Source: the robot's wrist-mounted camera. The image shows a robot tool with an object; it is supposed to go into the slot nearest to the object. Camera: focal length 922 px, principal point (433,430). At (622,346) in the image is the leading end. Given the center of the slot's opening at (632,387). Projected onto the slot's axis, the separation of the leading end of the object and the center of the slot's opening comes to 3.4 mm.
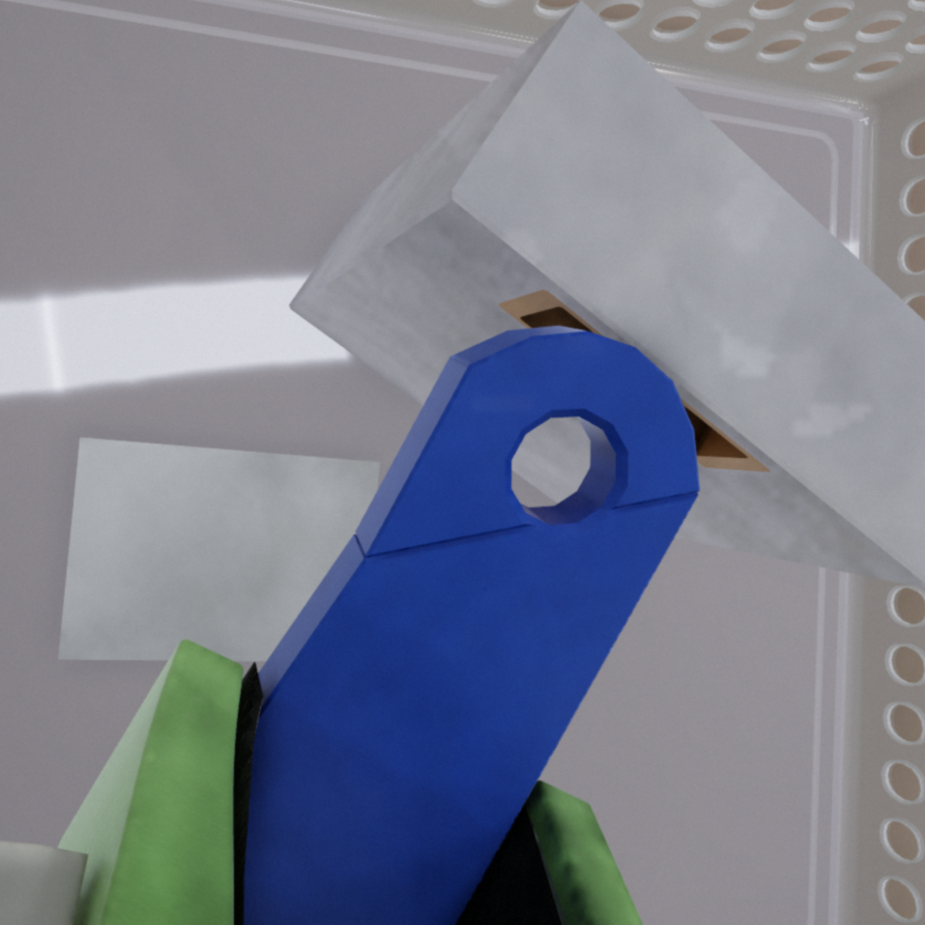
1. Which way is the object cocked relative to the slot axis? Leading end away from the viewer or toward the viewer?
toward

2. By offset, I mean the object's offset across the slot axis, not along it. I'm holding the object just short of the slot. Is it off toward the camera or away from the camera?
It's off toward the camera.

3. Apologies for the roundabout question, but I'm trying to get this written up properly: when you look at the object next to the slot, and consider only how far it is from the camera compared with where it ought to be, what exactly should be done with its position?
Move it farther from the camera

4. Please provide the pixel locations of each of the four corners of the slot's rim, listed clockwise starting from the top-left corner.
(518,317), (560,306), (750,458), (693,455)

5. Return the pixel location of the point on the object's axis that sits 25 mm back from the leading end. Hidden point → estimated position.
(476,589)

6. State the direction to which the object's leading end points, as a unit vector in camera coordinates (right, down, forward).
[0.51, -0.86, -0.05]

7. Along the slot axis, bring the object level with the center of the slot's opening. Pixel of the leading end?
(641,315)
